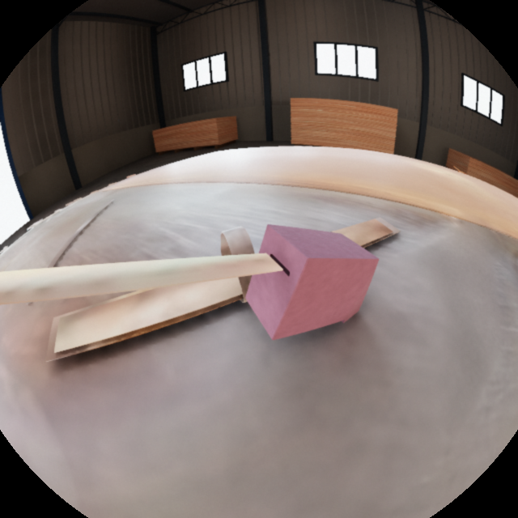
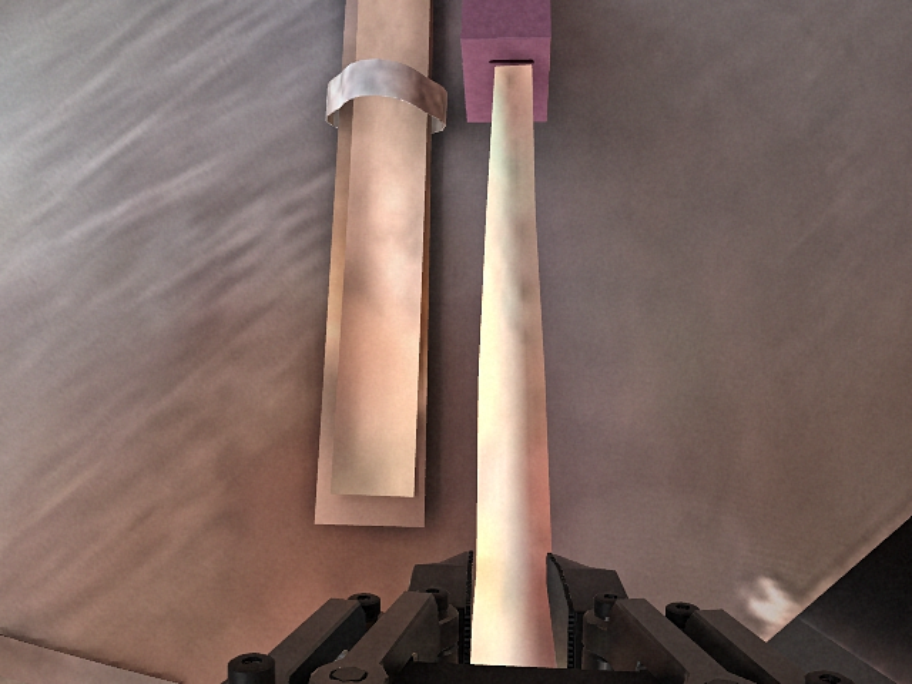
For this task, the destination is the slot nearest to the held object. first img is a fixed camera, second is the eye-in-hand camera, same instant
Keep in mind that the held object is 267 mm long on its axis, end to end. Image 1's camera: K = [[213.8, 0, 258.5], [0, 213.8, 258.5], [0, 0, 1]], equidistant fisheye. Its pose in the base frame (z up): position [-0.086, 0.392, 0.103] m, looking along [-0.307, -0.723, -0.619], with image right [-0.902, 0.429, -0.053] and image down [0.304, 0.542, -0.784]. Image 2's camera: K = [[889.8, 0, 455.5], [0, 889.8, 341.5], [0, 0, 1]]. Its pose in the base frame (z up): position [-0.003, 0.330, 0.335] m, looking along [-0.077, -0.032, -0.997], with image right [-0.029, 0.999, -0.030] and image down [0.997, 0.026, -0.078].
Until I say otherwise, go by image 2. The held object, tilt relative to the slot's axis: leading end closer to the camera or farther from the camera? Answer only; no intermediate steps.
Closer
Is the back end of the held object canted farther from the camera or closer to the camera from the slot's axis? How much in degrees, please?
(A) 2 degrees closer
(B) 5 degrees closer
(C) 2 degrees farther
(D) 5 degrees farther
D
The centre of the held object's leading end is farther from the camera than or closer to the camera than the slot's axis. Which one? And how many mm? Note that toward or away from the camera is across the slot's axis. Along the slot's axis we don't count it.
Closer, 2 mm
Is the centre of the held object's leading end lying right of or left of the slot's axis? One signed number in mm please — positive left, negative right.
-1
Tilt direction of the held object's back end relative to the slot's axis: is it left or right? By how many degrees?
0 degrees
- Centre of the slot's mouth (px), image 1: (279, 263)
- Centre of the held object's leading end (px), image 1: (274, 261)
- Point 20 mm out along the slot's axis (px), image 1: (231, 264)
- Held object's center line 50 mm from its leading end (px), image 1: (131, 274)
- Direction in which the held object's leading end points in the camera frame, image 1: [0.88, -0.08, 0.47]
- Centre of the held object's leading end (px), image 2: (513, 65)
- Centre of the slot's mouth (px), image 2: (511, 61)
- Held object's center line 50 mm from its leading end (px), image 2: (512, 200)
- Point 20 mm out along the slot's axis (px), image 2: (510, 109)
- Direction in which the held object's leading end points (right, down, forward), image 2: [0.03, -0.93, 0.35]
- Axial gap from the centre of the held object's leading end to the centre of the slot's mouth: 3 mm
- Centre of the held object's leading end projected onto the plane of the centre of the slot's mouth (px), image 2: (513, 57)
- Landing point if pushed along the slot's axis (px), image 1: (281, 261)
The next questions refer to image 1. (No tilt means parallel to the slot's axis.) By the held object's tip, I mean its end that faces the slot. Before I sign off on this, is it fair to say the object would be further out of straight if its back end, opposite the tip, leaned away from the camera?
Yes
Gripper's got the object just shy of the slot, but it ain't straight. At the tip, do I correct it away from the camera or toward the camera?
Away
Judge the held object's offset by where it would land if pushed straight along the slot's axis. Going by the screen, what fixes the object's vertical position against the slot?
Bring it lower
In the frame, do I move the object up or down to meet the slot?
down
